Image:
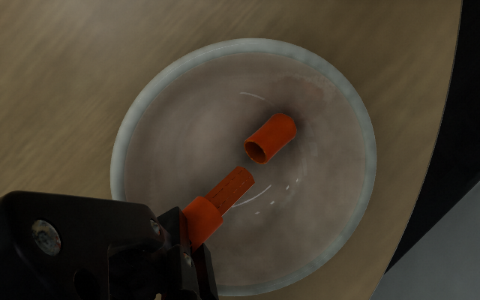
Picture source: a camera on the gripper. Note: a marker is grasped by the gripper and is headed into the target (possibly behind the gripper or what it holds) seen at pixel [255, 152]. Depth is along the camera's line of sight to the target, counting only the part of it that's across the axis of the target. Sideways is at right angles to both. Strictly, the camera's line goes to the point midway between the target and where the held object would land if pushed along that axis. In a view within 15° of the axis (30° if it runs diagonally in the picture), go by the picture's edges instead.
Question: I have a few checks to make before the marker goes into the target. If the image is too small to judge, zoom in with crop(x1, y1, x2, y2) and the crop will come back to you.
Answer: crop(160, 130, 300, 270)
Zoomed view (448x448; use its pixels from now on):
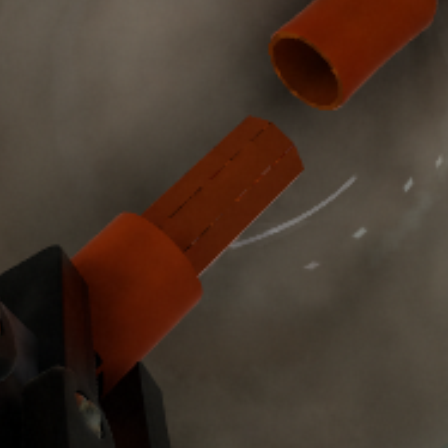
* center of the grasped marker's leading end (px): (272, 148)
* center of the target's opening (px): (305, 71)
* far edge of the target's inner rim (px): (290, 87)
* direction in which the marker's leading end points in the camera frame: [0.64, -0.57, 0.51]
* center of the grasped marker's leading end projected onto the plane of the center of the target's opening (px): (339, 84)
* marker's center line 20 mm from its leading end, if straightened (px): (189, 226)
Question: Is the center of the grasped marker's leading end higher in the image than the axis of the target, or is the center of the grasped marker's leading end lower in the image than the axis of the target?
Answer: lower
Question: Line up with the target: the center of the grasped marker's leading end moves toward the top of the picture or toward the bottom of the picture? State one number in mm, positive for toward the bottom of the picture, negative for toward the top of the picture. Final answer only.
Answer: -5.6
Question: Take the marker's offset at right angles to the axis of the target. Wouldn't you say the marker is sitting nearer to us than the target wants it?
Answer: Yes
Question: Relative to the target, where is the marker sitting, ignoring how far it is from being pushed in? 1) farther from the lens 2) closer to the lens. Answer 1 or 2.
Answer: 2
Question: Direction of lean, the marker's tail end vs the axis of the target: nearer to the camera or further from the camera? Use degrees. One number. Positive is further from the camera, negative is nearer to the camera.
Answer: 0
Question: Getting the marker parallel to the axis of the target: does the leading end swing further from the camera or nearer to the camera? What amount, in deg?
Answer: 0 degrees
